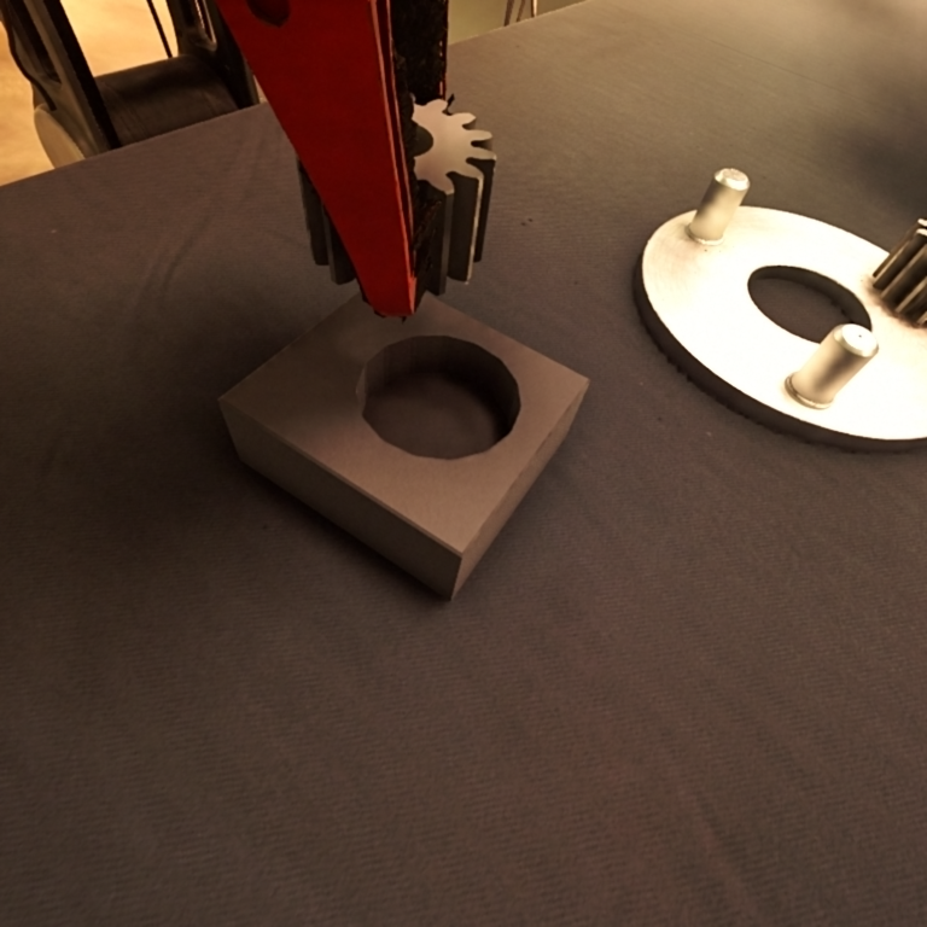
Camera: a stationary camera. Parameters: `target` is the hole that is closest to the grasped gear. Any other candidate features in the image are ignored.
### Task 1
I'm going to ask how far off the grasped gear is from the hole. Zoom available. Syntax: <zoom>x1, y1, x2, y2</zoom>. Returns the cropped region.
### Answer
<zoom>180, 140, 580, 540</zoom>
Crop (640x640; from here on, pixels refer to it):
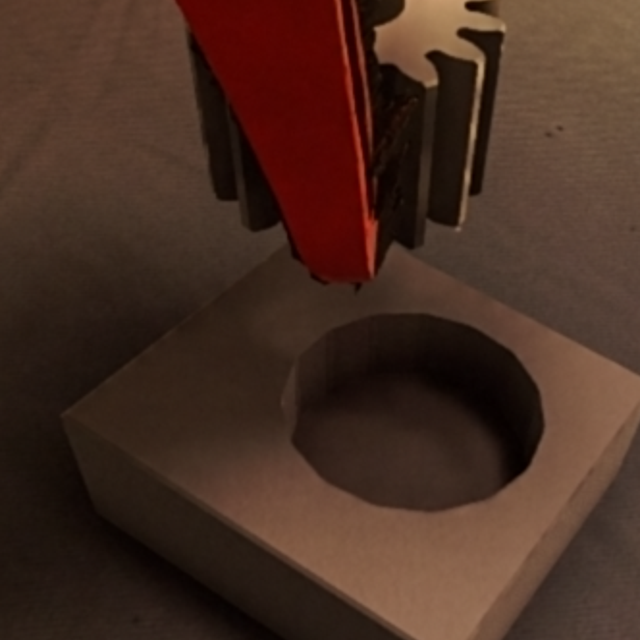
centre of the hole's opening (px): [415, 403]
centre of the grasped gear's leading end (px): [346, 166]
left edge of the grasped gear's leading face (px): [207, 155]
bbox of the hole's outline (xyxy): [282, 313, 544, 511]
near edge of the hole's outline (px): [412, 511]
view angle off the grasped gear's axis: 54.5 degrees
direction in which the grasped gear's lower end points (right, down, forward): [-0.10, 0.54, 0.83]
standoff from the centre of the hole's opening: 27.1 mm
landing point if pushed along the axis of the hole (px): [344, 301]
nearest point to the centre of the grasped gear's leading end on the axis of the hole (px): [430, 274]
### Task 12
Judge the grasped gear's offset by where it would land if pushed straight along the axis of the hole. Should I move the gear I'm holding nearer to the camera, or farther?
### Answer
I should move it nearer.
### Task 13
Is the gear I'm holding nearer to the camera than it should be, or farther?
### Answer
It's farther than it should be.
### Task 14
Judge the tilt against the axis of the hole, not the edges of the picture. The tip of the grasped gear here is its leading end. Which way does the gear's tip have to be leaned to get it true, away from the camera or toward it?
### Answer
Toward
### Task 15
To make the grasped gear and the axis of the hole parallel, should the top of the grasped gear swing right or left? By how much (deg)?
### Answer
right, 1.0 degrees
